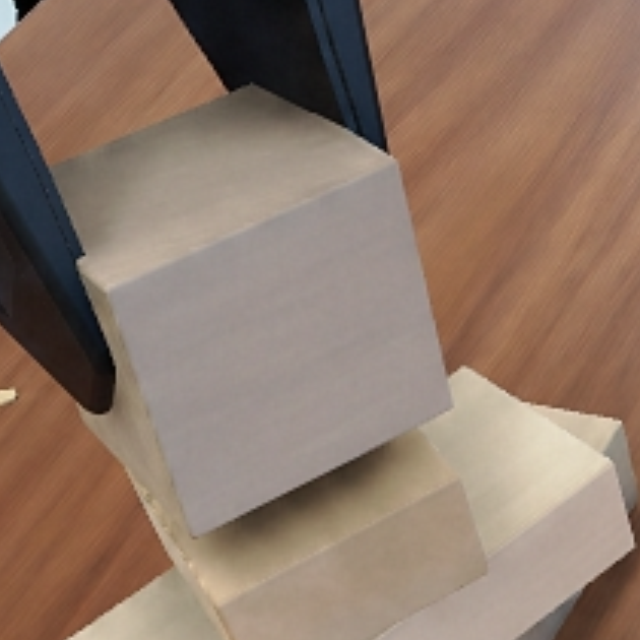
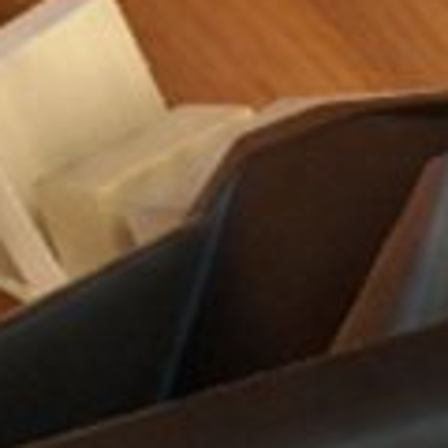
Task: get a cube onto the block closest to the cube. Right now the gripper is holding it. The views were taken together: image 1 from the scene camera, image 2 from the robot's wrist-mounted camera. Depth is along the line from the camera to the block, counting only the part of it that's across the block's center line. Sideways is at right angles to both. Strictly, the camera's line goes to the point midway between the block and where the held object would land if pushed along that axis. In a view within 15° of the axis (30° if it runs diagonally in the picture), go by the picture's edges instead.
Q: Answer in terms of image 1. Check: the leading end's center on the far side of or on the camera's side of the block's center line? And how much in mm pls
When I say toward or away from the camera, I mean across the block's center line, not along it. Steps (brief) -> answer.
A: Image 1: leading end at [266, 417], block at [284, 464]
Image 2: leading end at [247, 246], block at [209, 240]
Let g be the gap along the axis, d the offset away from image 1's camera, and s the offset to the right in image 1
s ≈ 0.1 mm
In image 1 it looks 5.2 mm out along the axis: 0.78 g + 0.63 d = 5.2
In image 2 it looks 5.0 mm out along the axis: 0.69 g - 0.65 d - 0.32 s = 5.0
Solving: g = 7.0 mm, d = -0.4 mm
Answer: camera's side, 0.4 mm
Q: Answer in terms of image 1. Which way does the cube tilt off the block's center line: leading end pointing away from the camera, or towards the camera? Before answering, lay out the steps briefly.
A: Leading end at [266, 417]
20 mm back along its center line: [212, 248]
If it were straight, that would be at [203, 264]
The difference has a component of 12.5 px away from the camera
At about 5.72 px/mm, that's 12.5 / 5.72 = 2.2 mm
Its tail end leans asin(2.2 / 20) = 6° that way, so its leading end points towards the camera
Answer: towards
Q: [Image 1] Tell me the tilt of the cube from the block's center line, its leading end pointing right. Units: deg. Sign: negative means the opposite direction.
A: -4
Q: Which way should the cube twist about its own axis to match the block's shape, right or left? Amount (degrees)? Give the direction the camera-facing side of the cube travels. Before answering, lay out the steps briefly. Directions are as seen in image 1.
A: Across its leading end, its midline runs from [135, 481] to [389, 358]
Matched to the block, that would run from [130, 475] to [395, 363]
So it's rolled about 5° right
Answer: left, 5 degrees
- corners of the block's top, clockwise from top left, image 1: [116, 455], [346, 339], [463, 474], [213, 607]
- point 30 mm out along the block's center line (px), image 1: [190, 236]
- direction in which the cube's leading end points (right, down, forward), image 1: [0.16, 0.77, 0.62]
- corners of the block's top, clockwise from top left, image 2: [94, 192], [254, 103], [299, 278], [161, 385]
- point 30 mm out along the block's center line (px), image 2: [387, 275]
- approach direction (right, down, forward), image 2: [-0.73, -0.11, 0.67]
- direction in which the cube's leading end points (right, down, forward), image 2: [-0.64, -0.08, 0.76]
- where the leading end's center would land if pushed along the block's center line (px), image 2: [211, 239]
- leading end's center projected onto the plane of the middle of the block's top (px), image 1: [285, 466]
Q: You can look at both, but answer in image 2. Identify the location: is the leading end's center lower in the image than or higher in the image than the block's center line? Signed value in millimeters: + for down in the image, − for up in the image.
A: -0.2
